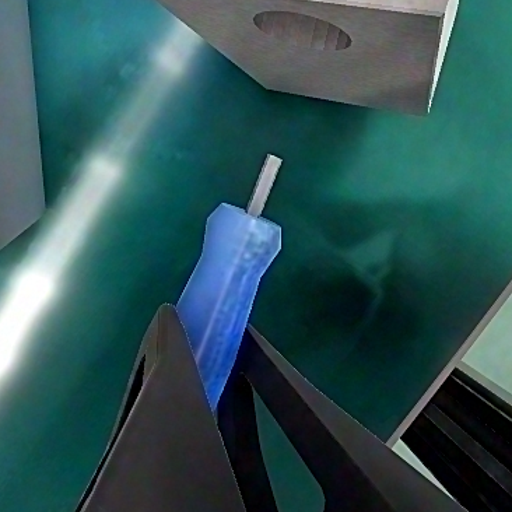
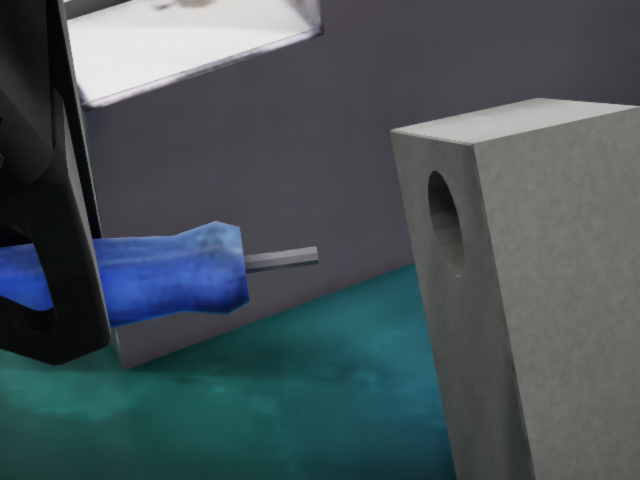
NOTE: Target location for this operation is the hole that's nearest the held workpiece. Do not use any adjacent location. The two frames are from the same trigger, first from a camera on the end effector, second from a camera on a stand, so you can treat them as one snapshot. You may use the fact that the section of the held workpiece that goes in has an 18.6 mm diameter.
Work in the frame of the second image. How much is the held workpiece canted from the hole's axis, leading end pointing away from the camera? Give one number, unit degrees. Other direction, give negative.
-9
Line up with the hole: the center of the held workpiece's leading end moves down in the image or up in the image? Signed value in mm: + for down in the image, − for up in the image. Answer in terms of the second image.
0
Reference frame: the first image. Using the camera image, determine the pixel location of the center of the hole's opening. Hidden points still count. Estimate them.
[302, 32]
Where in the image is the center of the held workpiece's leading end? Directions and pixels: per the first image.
[275, 156]
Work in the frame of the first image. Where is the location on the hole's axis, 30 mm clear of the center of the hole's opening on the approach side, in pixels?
[275, 158]
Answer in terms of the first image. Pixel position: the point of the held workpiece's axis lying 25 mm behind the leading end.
[239, 247]
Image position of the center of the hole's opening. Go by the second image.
[445, 223]
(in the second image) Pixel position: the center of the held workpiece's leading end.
[317, 255]
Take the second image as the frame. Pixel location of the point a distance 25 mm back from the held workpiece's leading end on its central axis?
[203, 270]
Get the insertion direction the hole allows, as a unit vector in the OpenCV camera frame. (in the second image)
[0.96, -0.22, 0.19]
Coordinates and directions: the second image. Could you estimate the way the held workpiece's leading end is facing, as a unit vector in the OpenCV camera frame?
[0.99, -0.13, 0.04]
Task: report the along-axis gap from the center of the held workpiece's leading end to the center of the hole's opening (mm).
30
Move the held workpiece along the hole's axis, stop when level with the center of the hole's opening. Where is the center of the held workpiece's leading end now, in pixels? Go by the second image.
[445, 225]
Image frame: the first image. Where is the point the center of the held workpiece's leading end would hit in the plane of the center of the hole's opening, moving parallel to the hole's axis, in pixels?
[301, 33]
